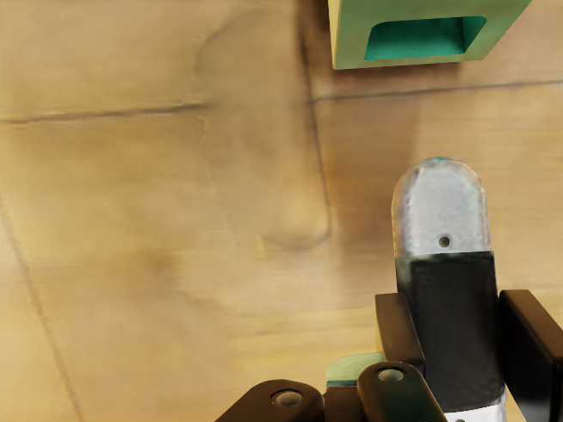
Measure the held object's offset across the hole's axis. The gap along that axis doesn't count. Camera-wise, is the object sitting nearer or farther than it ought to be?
farther

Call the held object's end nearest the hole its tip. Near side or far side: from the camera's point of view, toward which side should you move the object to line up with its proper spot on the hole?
Near side

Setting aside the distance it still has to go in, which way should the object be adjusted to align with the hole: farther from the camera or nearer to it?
Nearer
